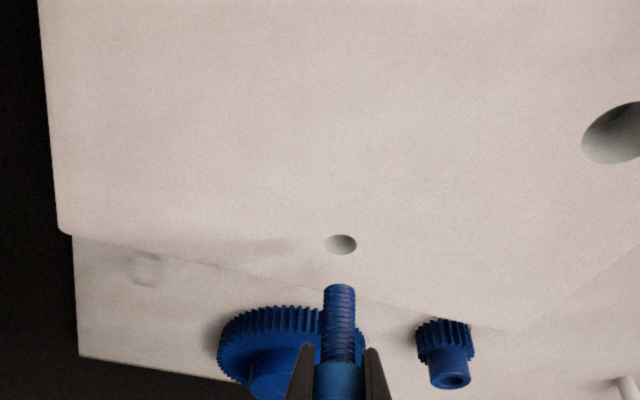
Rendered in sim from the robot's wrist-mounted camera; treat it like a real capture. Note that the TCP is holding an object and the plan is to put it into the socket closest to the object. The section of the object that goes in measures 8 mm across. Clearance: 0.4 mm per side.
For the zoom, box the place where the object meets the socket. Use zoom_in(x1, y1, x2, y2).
zoom_in(200, 110, 490, 400)
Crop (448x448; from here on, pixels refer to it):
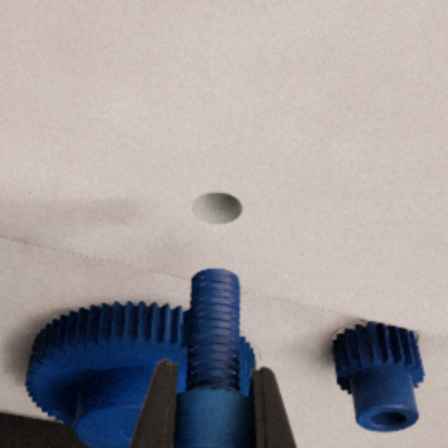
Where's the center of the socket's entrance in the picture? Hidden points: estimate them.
(216, 209)
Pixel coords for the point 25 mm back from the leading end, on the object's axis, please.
(211, 439)
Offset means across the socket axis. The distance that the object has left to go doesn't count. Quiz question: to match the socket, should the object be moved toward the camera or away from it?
Away from it
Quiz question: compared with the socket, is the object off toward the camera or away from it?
Toward it
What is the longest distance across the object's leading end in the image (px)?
49 px
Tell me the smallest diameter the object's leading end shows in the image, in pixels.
25 px
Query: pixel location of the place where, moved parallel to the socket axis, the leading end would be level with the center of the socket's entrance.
(216, 202)
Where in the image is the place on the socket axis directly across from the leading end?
(216, 287)
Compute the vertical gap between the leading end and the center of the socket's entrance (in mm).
16.5 mm
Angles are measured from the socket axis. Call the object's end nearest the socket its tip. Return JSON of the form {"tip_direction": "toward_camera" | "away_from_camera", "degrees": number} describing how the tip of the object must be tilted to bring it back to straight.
{"tip_direction": "away_from_camera", "degrees": 4.3}
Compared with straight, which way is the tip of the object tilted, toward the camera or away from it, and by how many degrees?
Toward the camera, 4.3°
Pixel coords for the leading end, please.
(215, 280)
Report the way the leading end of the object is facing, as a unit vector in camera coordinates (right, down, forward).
[0.05, -0.76, 0.65]
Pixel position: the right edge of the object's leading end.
(240, 281)
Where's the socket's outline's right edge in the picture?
(241, 209)
